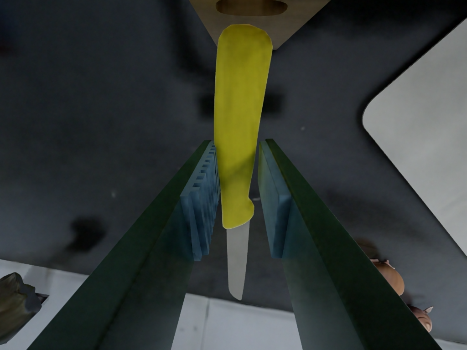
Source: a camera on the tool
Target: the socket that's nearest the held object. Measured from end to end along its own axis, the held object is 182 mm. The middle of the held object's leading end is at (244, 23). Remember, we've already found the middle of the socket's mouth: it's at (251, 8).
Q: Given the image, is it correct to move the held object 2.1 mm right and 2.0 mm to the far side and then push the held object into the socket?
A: Yes. It's already straight, so go ahead.

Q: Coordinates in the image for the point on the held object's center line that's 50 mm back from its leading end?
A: (237, 160)

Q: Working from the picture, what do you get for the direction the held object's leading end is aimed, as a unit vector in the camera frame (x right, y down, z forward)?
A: [0.04, -0.87, -0.49]

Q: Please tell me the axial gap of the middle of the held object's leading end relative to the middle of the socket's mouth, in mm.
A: 4.4 mm

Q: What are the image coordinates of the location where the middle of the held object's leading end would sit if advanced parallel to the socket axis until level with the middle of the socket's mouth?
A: (244, 5)

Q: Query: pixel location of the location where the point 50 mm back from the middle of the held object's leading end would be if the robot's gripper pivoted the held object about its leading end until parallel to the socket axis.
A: (238, 160)
